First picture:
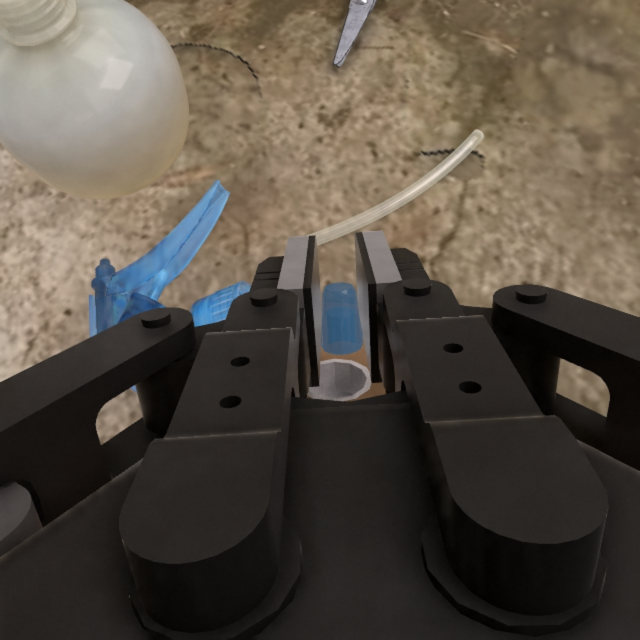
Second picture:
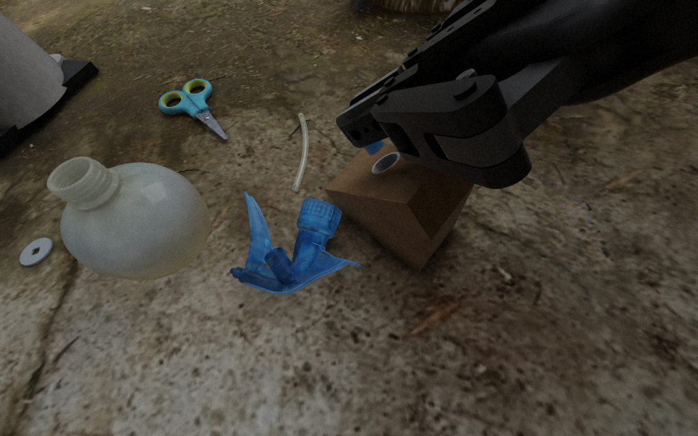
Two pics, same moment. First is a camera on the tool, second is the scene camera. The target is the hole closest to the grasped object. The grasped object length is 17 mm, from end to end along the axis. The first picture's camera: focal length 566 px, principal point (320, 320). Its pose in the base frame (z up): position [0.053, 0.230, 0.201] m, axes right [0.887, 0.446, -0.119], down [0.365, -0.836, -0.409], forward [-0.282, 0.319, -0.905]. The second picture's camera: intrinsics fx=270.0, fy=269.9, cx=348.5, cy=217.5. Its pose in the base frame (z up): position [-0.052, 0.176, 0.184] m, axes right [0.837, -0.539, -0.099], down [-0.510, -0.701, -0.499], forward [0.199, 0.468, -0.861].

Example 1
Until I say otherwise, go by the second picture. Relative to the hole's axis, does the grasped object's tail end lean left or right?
Left

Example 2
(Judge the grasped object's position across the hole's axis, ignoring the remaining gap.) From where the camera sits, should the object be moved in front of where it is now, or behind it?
in front

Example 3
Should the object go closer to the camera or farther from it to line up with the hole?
Closer

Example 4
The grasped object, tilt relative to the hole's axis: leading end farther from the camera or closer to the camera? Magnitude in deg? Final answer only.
5° closer

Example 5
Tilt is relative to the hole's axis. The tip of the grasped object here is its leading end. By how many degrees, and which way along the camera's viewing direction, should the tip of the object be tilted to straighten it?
5° away from the camera
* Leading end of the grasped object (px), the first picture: (342, 346)
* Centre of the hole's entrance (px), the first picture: (335, 379)
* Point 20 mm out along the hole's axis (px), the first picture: (331, 315)
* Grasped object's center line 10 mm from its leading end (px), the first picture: (340, 311)
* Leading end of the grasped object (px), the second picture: (377, 149)
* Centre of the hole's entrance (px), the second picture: (385, 162)
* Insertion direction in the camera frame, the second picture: [0.57, 0.67, 0.48]
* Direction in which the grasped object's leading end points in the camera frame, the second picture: [0.66, 0.65, 0.38]
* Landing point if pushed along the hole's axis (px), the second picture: (384, 160)
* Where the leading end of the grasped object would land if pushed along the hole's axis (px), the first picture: (343, 375)

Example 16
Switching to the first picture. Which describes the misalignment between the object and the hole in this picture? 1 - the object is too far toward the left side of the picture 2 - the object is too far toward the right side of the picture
2
